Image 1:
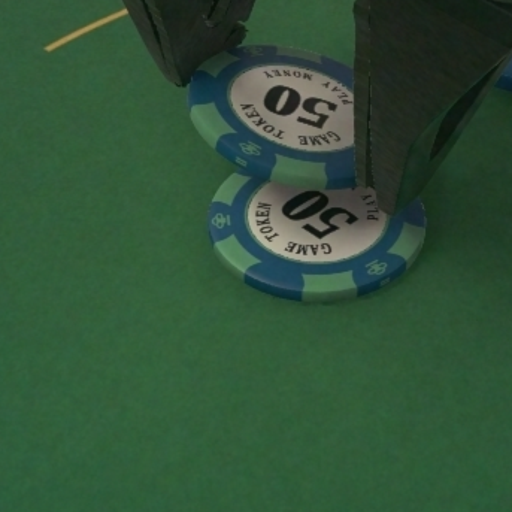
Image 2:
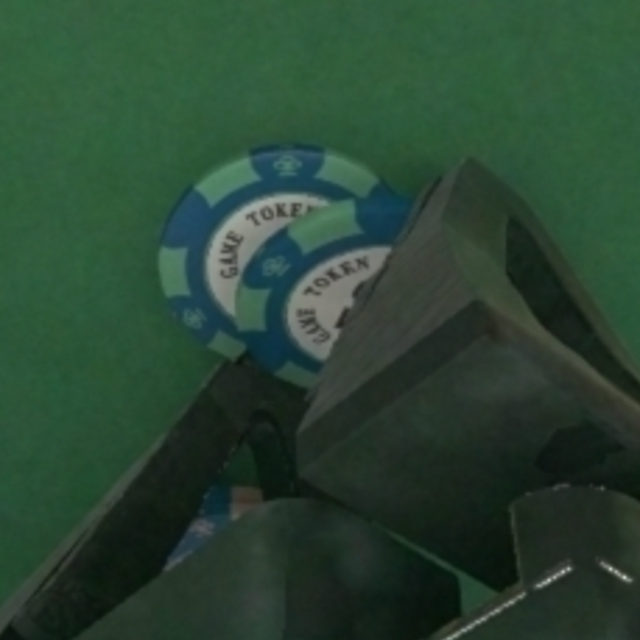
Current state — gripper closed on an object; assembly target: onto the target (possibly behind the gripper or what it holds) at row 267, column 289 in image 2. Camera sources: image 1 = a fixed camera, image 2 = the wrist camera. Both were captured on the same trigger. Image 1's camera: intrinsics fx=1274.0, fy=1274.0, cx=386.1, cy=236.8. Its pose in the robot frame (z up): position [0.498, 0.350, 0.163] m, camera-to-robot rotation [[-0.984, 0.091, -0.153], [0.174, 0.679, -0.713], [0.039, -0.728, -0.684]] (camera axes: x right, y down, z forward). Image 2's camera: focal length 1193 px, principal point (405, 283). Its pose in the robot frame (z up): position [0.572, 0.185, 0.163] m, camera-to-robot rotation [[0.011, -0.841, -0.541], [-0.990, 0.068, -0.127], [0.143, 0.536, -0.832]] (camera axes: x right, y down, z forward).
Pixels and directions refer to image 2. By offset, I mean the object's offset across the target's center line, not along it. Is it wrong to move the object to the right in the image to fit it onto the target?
Yes

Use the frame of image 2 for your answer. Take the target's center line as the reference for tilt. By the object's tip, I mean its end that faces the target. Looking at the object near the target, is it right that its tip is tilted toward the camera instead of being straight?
Yes

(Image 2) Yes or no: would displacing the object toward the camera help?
No

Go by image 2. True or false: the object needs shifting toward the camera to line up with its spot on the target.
False
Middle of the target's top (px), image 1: (317, 213)
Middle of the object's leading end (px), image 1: (295, 120)
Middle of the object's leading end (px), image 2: (372, 293)
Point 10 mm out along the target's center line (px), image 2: (294, 302)
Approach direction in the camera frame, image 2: [-0.14, -0.54, 0.83]
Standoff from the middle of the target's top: 12.8 mm
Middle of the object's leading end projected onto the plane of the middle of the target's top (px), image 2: (362, 248)
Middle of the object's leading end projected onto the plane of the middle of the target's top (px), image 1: (296, 174)

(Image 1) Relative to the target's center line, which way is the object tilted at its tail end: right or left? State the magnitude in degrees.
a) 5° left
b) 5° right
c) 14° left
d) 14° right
d

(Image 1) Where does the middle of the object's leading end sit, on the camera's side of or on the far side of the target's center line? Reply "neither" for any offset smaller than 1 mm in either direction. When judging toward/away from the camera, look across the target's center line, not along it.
Far side

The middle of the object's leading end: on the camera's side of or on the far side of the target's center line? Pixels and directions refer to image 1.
Far side
